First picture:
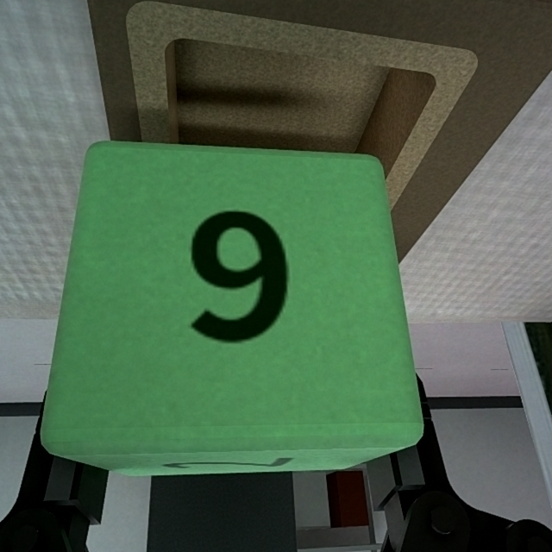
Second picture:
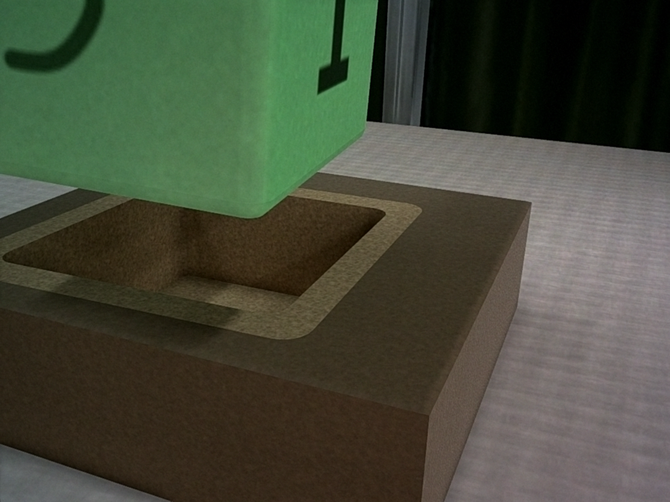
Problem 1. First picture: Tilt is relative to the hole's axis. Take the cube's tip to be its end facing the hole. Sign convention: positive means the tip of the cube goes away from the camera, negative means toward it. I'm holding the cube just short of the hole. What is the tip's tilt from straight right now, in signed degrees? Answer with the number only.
-3
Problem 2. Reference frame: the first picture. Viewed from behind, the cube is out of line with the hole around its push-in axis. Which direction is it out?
Counterclockwise
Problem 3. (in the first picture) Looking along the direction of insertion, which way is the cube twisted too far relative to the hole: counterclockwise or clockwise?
counterclockwise
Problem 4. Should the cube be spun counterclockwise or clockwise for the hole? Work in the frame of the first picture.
Clockwise
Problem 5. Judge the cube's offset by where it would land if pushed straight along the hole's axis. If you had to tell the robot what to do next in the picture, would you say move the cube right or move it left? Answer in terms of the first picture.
I'd say move it right.
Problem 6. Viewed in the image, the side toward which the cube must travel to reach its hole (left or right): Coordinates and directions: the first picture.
Right
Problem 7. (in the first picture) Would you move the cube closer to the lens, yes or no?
No
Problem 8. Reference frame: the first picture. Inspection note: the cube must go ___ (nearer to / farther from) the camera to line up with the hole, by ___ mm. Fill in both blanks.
Farther from, 1 mm
